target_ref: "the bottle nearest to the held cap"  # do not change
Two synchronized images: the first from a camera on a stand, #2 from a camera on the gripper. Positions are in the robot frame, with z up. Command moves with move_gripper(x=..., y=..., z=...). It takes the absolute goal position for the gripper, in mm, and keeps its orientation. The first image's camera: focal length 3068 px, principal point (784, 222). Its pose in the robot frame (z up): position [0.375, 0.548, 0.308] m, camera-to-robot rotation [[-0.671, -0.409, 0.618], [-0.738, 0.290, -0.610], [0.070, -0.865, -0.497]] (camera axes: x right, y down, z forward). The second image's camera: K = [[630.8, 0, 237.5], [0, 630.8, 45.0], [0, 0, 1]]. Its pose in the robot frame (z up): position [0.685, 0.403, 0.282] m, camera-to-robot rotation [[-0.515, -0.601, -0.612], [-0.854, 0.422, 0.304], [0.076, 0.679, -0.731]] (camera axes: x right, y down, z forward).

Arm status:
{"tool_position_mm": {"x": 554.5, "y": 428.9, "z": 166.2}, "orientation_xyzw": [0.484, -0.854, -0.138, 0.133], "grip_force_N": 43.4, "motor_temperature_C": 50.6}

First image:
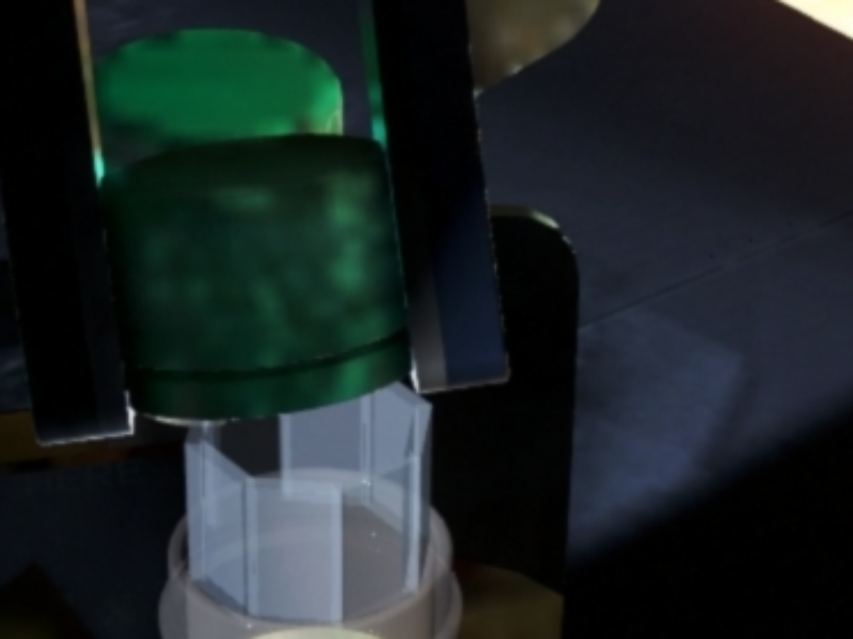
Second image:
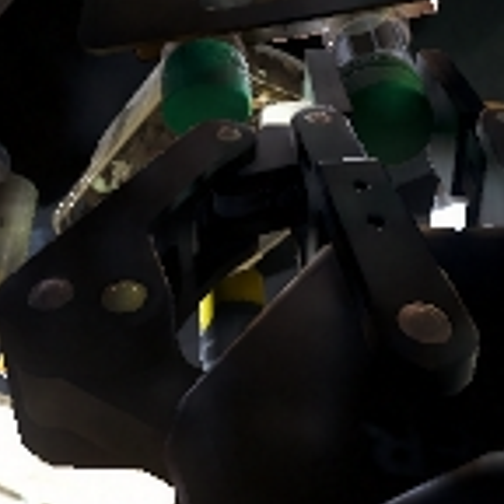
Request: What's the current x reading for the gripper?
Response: 554.5
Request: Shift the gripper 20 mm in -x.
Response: move_gripper(x=534.5, y=428.9, z=166.2)
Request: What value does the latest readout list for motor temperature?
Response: 50.6 C
